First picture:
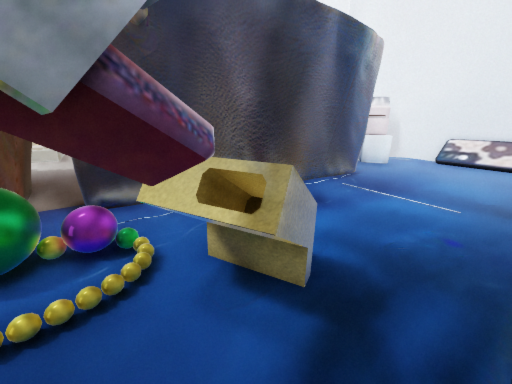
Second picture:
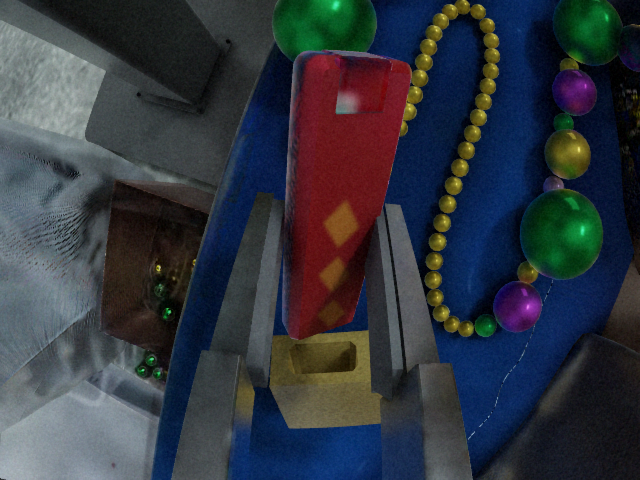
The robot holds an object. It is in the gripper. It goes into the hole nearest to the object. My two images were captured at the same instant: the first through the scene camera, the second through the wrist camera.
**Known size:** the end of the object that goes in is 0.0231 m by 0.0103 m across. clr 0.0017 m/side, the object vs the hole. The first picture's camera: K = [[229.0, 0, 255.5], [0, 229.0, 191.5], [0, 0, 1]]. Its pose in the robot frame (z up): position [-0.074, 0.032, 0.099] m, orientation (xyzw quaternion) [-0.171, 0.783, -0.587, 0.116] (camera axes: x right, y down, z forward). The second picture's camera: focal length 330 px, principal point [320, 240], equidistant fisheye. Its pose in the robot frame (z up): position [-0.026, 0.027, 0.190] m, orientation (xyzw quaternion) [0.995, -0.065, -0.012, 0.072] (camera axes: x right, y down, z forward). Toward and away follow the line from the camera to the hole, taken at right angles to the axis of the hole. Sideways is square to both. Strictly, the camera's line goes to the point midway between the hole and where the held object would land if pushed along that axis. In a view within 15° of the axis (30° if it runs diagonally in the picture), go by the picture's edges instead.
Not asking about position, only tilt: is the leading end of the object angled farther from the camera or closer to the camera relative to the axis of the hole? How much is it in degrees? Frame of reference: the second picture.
1.1° farther

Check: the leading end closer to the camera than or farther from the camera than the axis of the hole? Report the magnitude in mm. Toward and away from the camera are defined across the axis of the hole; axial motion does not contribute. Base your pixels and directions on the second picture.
1 mm closer

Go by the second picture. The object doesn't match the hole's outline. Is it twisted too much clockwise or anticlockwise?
anticlockwise

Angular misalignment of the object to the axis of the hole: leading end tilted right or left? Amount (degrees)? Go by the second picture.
9.2° left

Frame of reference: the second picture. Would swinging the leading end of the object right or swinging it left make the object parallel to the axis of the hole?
Right

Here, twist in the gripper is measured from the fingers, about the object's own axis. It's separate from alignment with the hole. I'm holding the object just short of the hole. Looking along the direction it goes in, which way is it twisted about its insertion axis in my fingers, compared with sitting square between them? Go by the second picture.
Counterclockwise

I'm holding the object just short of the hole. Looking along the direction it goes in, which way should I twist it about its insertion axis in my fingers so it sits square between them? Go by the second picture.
Clockwise

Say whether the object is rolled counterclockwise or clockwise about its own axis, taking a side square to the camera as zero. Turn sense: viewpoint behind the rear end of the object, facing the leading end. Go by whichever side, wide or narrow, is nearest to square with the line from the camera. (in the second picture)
Counterclockwise
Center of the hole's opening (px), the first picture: [229, 189]
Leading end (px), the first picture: [184, 159]
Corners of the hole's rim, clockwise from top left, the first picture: [204, 167], [268, 175], [258, 215], [193, 201]
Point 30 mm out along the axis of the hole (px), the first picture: [165, 151]
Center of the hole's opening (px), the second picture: [322, 357]
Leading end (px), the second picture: [318, 322]
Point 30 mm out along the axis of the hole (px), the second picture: [317, 309]
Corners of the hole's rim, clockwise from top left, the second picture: [289, 344], [355, 340], [359, 370], [287, 374]
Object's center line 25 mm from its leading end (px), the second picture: [326, 268]
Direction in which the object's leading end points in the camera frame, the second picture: [-0.10, 0.77, 0.63]
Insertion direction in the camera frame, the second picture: [0.07, 0.77, 0.63]
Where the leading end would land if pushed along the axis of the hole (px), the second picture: [322, 358]
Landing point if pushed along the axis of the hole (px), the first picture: [229, 187]

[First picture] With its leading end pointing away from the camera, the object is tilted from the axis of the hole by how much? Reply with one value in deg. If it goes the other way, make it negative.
-8.9

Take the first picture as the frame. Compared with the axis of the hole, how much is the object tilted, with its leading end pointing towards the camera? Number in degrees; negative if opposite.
8.9
